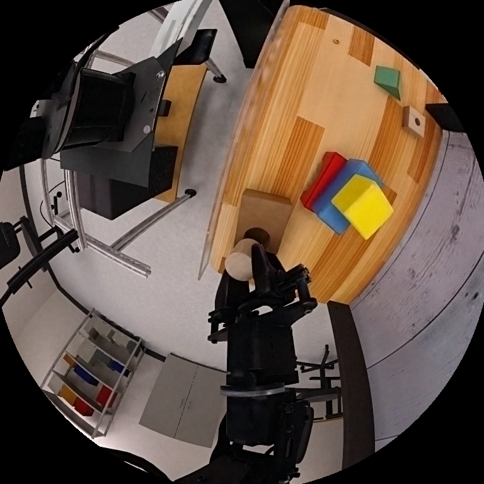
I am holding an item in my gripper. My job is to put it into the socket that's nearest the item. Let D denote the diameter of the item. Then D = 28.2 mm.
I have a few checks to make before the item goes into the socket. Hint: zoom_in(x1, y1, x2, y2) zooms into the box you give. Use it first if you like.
zoom_in(200, 200, 300, 300)
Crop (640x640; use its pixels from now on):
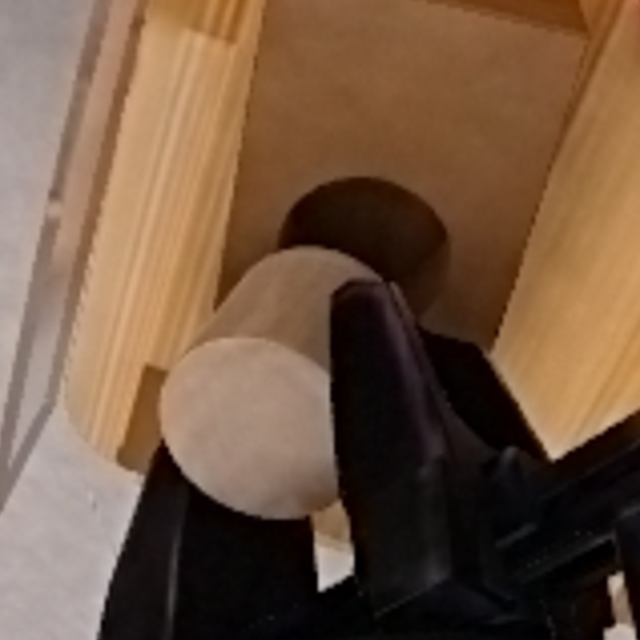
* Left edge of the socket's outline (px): (277, 239)
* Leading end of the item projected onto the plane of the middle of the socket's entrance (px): (330, 276)
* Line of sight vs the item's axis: 32°
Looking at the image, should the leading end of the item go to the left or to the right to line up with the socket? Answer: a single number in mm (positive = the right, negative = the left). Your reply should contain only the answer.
4.7
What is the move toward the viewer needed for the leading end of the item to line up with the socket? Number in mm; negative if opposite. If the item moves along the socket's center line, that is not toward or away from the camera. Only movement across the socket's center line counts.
4.8
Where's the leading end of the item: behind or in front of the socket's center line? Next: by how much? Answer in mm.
Behind, 4.8 mm
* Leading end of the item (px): (318, 330)
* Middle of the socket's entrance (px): (363, 257)
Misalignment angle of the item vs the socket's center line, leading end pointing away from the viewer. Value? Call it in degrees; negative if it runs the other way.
4
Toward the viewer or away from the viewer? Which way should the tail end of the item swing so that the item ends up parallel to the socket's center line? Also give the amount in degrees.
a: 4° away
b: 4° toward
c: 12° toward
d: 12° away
a
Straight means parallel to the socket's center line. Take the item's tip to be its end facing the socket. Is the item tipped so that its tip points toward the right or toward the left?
Its tip points toward the right.
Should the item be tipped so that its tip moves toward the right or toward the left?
Its tip should move toward the left.
